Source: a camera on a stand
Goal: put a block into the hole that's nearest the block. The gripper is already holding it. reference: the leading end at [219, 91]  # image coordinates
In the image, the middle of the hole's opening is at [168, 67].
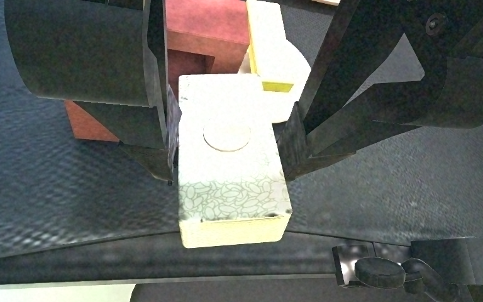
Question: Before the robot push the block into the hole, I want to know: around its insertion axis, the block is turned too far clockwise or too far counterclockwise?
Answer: Too far counterclockwise

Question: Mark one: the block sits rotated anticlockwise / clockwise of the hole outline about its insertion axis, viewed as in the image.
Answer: anticlockwise

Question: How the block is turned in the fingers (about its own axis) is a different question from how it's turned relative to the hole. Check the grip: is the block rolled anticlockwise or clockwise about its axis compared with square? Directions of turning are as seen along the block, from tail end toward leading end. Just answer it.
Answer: Anticlockwise

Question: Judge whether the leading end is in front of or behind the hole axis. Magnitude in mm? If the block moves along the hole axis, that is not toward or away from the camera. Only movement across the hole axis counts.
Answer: 5.9 mm behind

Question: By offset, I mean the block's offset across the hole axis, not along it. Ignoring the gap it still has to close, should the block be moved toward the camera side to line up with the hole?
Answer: Yes

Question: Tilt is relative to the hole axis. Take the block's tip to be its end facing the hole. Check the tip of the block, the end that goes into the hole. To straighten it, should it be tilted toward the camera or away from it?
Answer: Toward the camera

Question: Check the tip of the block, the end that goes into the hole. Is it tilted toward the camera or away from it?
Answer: Away from it

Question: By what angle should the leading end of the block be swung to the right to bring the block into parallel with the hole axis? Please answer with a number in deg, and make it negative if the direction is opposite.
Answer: 3

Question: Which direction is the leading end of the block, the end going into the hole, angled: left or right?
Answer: left
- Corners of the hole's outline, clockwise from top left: [123, 41], [215, 56], [205, 88], [124, 77]
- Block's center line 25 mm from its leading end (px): [224, 131]
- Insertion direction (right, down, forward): [-0.06, -0.88, 0.46]
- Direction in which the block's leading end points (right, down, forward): [-0.13, -0.78, 0.61]
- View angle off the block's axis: 42 deg
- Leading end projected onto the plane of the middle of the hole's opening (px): [218, 77]
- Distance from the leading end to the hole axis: 23.7 mm
